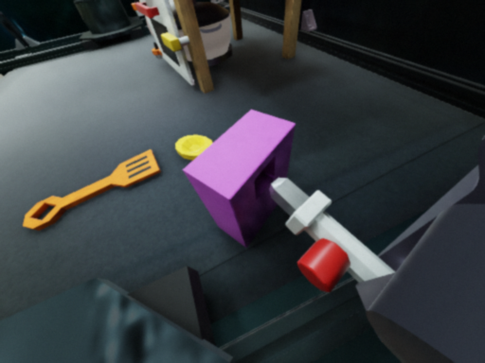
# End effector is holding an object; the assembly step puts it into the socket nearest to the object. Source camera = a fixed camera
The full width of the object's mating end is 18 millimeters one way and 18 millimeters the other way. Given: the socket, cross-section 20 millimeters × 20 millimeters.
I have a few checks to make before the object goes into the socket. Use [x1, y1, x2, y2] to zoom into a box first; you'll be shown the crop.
[220, 100, 420, 300]
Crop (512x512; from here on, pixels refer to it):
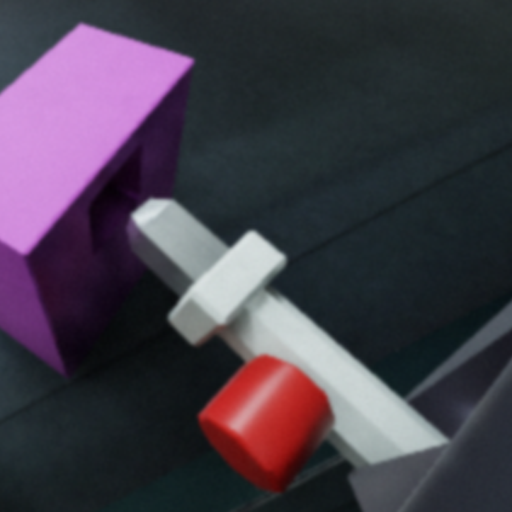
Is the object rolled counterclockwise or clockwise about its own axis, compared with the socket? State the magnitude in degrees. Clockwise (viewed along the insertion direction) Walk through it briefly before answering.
Across its leading end, its midline runs from (125, 223) to (150, 202)
Matched to the socket, that would run from (125, 223) to (150, 202)
So it's rolled about 0°
So: 0 degrees
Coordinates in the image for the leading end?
(138, 213)
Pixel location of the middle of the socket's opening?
(117, 201)
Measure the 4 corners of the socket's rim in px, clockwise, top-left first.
(142, 140), (139, 198), (93, 257), (87, 205)
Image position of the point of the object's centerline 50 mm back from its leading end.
(360, 416)
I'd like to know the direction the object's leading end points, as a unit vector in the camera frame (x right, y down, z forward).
[-0.65, -0.66, 0.37]
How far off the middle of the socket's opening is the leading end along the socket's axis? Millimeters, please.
6.2 mm
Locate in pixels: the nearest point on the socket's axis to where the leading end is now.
(141, 213)
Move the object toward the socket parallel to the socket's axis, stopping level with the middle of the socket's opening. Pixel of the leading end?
(112, 200)
